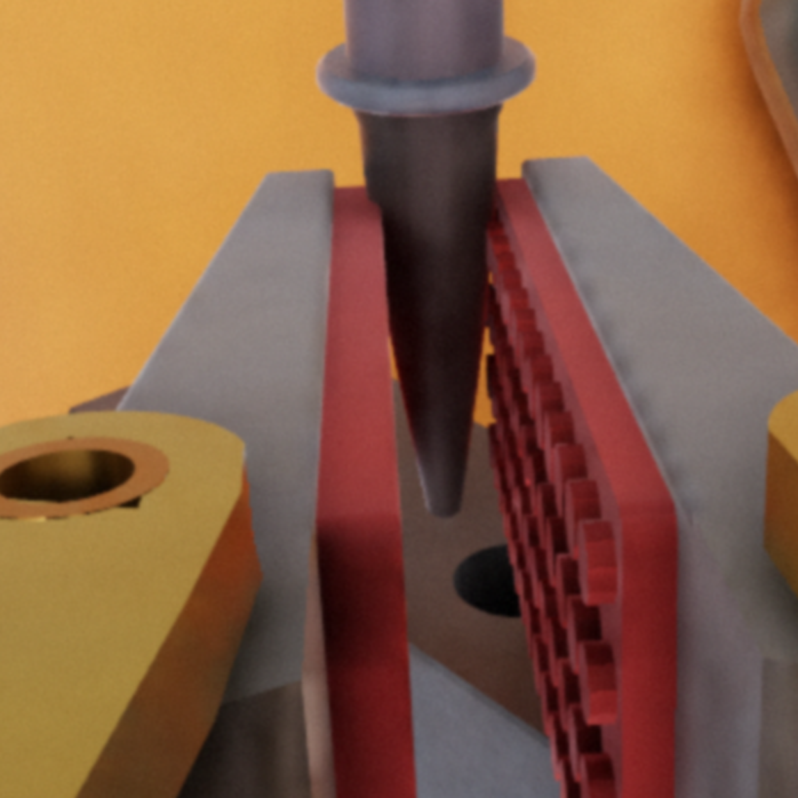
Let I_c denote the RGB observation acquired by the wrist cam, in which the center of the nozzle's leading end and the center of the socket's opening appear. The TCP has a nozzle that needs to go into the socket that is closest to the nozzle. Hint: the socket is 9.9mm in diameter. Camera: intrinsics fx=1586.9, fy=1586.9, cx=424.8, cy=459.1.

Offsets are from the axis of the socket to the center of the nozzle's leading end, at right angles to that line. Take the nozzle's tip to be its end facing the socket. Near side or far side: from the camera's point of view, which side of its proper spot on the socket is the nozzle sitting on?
Near side

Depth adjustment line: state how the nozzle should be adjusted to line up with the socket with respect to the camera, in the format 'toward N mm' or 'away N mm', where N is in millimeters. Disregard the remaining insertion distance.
away 4.0 mm

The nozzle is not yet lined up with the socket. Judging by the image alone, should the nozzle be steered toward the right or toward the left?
Toward the right
